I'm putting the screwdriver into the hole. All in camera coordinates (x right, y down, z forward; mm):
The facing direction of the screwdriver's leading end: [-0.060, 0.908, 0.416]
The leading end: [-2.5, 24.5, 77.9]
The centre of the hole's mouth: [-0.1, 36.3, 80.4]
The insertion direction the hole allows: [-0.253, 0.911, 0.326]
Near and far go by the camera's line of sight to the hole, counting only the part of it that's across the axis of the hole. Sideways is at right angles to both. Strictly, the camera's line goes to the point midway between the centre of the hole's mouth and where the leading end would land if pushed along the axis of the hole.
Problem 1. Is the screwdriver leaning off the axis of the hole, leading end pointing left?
No

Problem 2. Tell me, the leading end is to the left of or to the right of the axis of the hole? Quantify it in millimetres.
Left, 5.6 mm

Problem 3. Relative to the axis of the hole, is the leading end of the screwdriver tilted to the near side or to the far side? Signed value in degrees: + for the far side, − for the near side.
7

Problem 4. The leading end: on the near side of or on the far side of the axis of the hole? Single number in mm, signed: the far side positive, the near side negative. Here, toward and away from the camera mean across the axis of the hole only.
0.5
